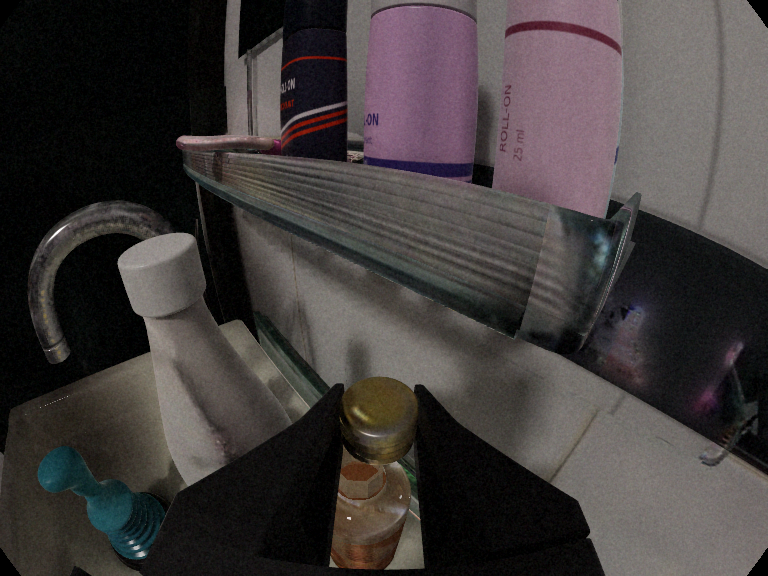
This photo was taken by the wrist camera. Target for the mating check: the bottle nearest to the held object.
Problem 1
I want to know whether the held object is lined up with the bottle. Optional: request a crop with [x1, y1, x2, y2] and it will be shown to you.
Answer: [290, 390, 430, 530]
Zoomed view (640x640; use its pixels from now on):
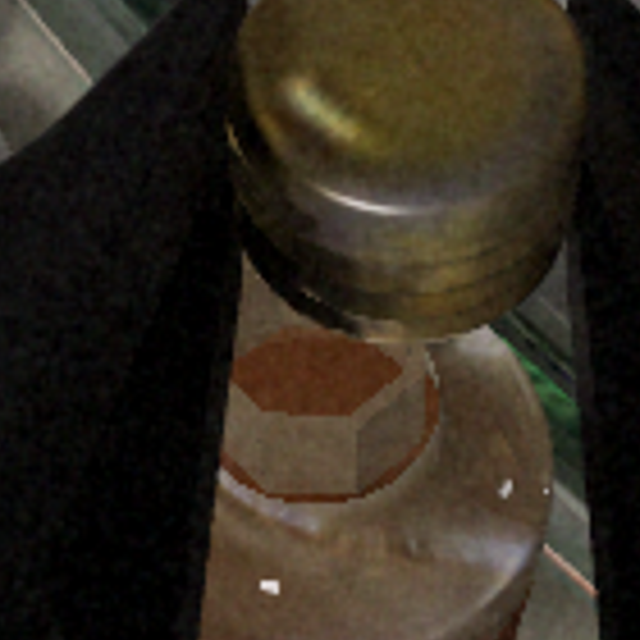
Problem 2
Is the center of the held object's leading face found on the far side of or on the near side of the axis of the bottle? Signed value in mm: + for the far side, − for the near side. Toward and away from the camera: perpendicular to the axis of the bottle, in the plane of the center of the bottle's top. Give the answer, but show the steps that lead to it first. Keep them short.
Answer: Lower end at (401, 195), bottle at (309, 330)
Gap along the axis ≈ 17.3 mm
Pushed straight on, it lands at (398, 305)
Its miss has a component of 23.0 px to the far side
Scale that way ≈ 9.64 px/mm
Offset = 23.0 / 9.64 = 2.4 mm
=> 2.4
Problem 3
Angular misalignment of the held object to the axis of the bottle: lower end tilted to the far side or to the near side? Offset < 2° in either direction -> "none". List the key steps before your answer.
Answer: Lower end at (401, 195)
10 mm back along its center line: (403, 127)
If it were straight, that would be at (402, 118)
The difference has a component of 8.4 px to the near side
At about 10.61 px/mm, that's 8.4 / 10.61 = 0.8 mm
Its rear end leans asin(0.8 / 10) = 5° that way, so its lower end points to the far side
=> Far side
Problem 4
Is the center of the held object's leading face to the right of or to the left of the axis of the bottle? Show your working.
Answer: Lower end at (401, 195), bottle at (309, 330)
Gap along the axis ≈ 17.3 mm
Pushed straight on, it lands at (398, 305)
Its miss has a component of 89.5 px right
Scale that way ≈ 11.7 px/mm
Offset = 89.5 / 11.7 = 7.6 mm
=> Right
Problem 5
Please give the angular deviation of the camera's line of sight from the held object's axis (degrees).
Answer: 30°
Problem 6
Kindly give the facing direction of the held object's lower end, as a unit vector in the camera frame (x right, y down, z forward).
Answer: [-0.04, 0.83, 0.55]
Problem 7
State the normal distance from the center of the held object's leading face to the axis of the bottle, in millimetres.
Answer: 8.0 mm
